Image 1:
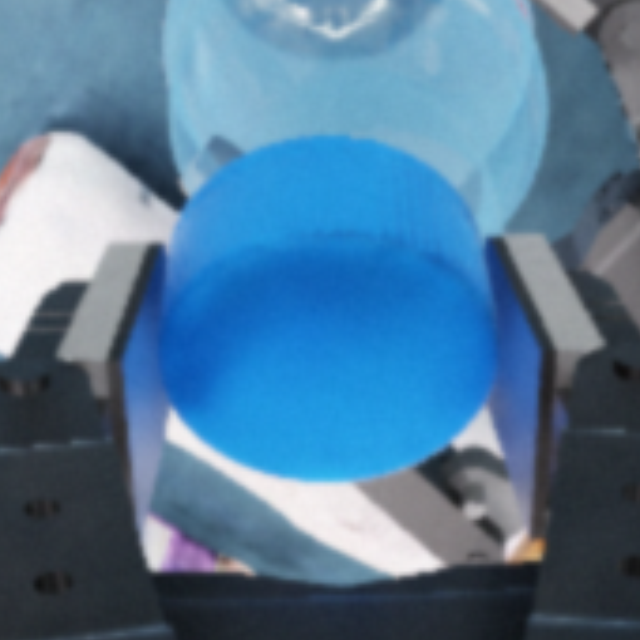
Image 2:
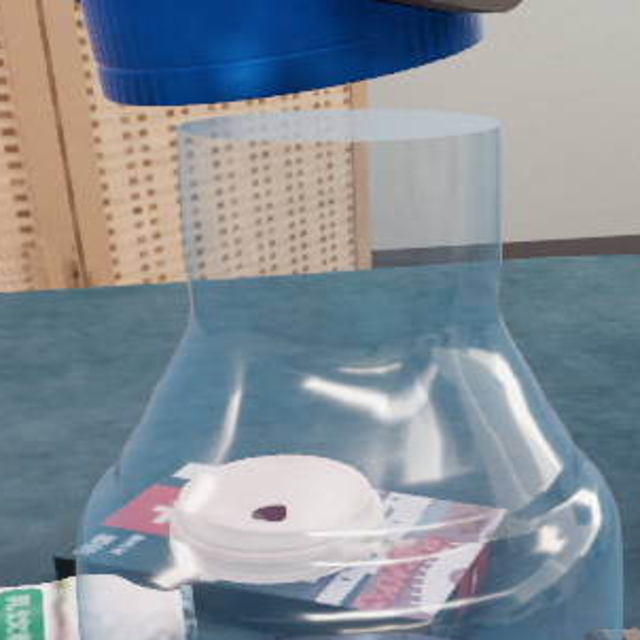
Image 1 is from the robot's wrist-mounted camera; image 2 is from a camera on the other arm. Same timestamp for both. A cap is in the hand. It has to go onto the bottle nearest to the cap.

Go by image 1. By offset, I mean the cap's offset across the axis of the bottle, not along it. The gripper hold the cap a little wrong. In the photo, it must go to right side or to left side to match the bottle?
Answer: Right side

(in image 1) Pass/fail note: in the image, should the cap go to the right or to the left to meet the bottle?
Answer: To the right

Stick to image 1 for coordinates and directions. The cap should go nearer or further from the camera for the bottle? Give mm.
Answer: Further, 1 mm.

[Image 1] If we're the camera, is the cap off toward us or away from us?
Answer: toward us

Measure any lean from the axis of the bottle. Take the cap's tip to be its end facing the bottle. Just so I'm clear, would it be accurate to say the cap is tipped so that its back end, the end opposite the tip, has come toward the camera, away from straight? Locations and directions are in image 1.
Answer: No

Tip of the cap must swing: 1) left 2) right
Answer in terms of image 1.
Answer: 1
